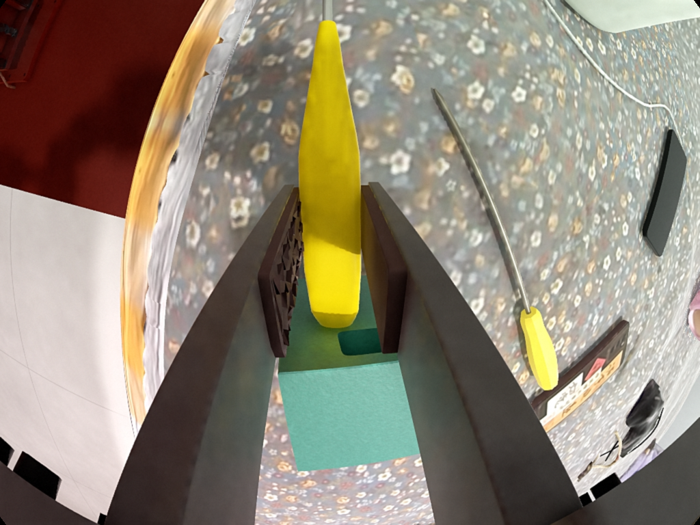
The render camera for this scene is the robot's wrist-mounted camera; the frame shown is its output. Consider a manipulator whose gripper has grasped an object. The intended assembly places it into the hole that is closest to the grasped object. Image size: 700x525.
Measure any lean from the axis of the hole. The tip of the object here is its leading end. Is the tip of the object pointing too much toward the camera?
No
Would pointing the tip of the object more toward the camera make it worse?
No
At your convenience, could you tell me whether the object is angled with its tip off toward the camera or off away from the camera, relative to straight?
Away
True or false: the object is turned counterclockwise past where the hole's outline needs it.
False
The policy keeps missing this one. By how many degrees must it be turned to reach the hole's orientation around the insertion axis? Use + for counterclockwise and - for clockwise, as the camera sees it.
11°
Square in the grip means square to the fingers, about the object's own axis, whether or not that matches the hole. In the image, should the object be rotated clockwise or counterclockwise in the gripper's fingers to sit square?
counterclockwise
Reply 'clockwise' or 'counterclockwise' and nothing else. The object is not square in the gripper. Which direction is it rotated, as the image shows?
clockwise
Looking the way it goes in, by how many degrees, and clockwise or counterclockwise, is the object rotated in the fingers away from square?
It's rotated 5° clockwise away from square.
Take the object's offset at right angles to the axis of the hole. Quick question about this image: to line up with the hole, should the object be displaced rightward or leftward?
It should be displaced rightward.
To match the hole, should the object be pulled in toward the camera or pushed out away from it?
Pulled in
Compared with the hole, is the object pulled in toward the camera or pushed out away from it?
Pushed out
